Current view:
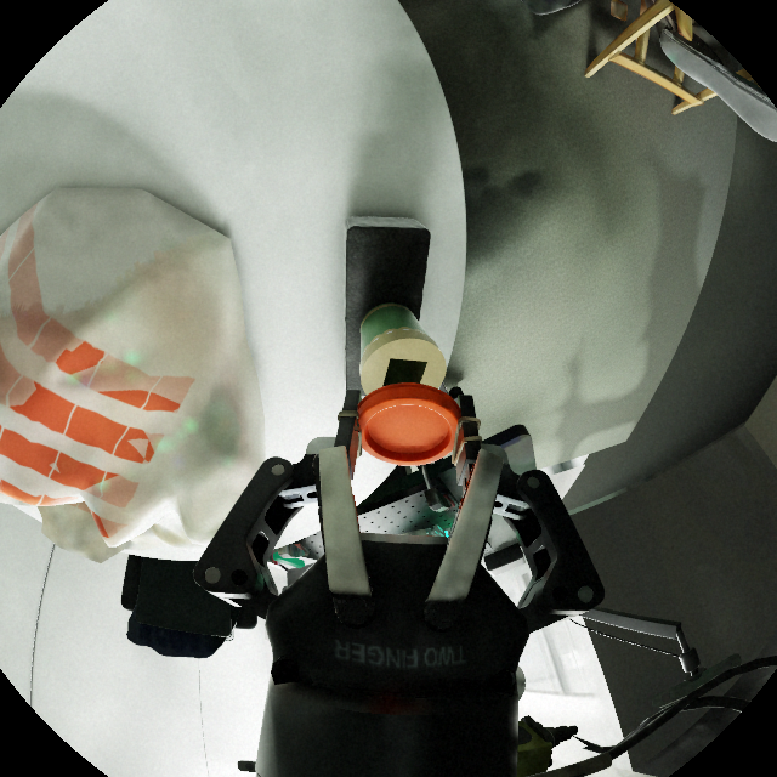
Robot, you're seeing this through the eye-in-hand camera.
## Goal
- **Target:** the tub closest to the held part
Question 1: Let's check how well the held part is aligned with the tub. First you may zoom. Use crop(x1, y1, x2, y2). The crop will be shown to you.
crop(310, 310, 510, 510)
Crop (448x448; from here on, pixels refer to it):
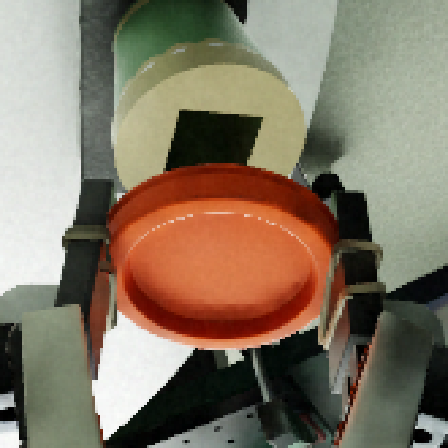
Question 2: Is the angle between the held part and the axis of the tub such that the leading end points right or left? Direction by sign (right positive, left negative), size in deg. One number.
13
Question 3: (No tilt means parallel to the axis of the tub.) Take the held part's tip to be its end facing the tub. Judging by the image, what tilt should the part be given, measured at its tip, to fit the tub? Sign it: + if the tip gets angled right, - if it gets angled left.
-13°
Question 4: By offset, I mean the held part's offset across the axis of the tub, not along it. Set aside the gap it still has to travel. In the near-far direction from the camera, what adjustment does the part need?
Move it nearer the camera.
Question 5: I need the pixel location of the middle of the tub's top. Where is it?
[212, 148]
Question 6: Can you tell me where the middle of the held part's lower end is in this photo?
[220, 255]
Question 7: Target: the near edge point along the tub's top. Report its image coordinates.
[187, 70]
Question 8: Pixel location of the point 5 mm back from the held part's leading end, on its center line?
[220, 273]
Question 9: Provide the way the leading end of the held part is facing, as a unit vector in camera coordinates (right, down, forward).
[0.06, -0.67, 0.74]
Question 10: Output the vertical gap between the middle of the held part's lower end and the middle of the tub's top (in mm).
30
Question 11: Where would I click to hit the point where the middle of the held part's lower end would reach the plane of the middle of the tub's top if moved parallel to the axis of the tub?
[193, 166]
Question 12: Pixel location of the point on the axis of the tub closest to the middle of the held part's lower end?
[243, 236]
